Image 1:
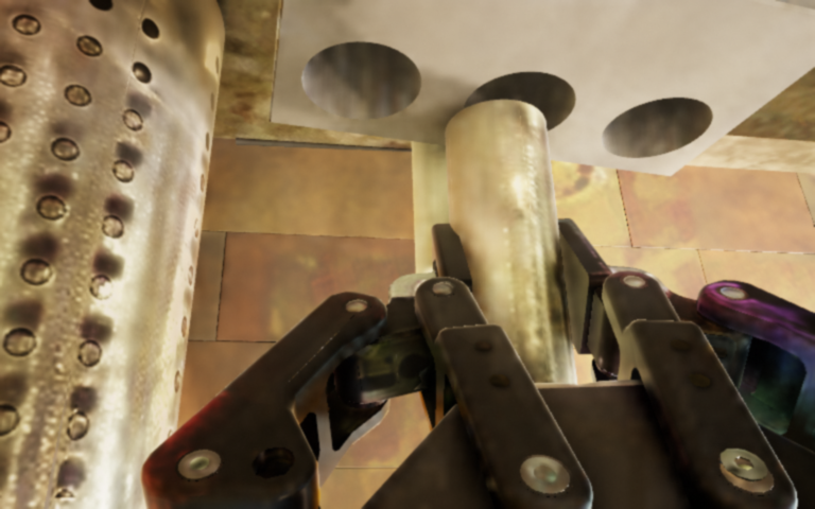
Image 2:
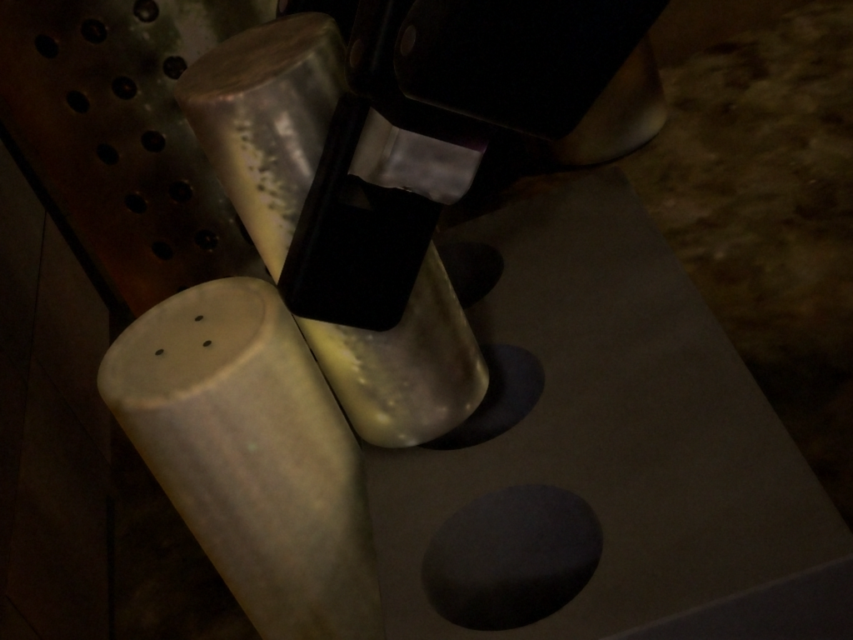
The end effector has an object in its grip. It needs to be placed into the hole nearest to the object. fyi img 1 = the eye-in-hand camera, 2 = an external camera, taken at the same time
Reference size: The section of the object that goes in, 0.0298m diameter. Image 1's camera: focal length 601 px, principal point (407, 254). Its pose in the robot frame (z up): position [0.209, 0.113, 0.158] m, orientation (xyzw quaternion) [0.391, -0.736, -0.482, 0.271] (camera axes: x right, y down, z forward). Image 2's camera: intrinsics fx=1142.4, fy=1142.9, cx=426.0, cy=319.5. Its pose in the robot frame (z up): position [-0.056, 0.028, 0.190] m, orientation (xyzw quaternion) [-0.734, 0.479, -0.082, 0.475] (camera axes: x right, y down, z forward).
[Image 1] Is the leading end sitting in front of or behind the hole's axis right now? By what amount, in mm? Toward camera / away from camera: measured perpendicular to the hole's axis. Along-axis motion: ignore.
6.9 mm behind

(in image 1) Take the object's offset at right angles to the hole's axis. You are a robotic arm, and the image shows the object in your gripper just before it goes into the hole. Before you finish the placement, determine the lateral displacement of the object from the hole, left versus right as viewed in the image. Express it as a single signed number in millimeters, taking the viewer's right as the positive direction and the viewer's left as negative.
-7.4 mm

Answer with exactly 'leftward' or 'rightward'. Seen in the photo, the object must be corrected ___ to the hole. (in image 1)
rightward

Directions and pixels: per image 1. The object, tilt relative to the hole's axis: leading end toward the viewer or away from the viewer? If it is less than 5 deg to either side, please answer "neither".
neither
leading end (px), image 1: (494, 128)
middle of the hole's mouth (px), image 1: (518, 108)
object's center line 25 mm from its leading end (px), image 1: (501, 203)
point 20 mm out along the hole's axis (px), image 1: (525, 169)
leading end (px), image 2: (421, 397)
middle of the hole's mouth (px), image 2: (468, 394)
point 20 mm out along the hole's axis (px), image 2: (435, 317)
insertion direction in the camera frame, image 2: [0.33, 0.78, 0.53]
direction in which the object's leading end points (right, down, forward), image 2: [0.36, 0.77, 0.54]
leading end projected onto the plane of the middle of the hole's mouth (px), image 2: (422, 400)
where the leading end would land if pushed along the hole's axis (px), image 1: (494, 125)

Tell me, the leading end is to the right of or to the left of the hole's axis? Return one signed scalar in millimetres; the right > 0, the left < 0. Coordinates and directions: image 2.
-9.0

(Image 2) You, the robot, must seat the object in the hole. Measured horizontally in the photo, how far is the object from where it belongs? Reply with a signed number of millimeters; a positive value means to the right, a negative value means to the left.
-9.0 mm
